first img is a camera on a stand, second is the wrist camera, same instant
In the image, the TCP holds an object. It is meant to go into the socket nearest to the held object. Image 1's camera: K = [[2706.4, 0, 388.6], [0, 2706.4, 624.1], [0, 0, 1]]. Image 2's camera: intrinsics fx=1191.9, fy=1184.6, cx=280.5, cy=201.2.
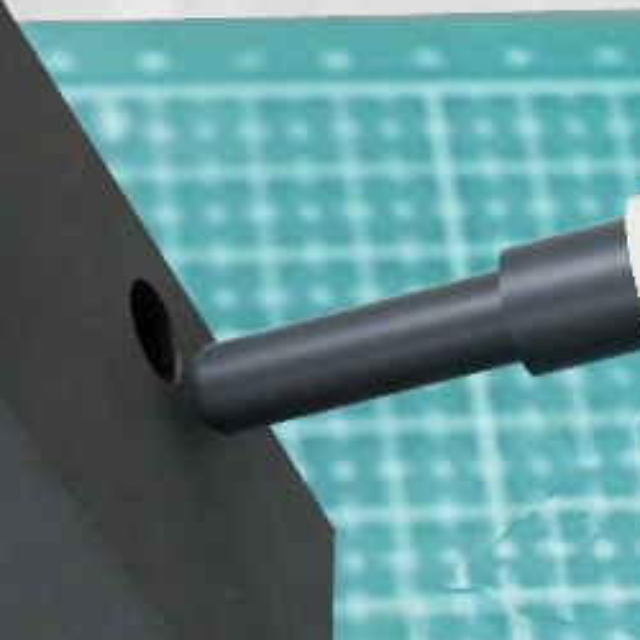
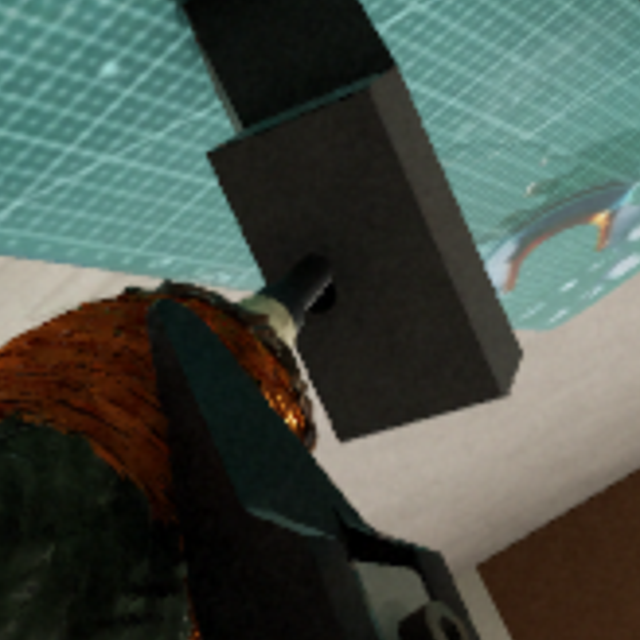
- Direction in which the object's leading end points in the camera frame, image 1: [-0.93, 0.21, 0.30]
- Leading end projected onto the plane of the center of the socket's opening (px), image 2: [318, 266]
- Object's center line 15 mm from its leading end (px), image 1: [408, 341]

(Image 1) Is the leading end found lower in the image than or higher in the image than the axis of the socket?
Lower

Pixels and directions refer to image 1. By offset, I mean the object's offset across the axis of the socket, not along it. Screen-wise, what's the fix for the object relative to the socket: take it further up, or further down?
Take it further up on the screen.

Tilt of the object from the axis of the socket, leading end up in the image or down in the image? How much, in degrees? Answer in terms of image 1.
4° up
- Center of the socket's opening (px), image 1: [155, 331]
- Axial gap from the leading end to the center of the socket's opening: 1.7 mm
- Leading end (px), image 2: [315, 269]
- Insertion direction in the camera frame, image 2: [0.32, -0.28, 0.91]
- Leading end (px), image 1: [204, 393]

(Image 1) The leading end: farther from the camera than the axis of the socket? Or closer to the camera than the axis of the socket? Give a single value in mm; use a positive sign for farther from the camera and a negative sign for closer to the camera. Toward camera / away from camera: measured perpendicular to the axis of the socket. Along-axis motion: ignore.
0.5
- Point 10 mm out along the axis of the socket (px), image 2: [298, 313]
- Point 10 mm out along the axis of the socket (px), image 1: [288, 286]
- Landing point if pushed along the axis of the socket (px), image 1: [182, 401]
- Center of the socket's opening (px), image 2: [315, 293]
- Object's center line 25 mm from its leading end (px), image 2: [273, 314]

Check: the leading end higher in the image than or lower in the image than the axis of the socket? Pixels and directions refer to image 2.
Higher

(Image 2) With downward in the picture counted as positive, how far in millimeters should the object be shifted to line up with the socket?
+5.1 mm
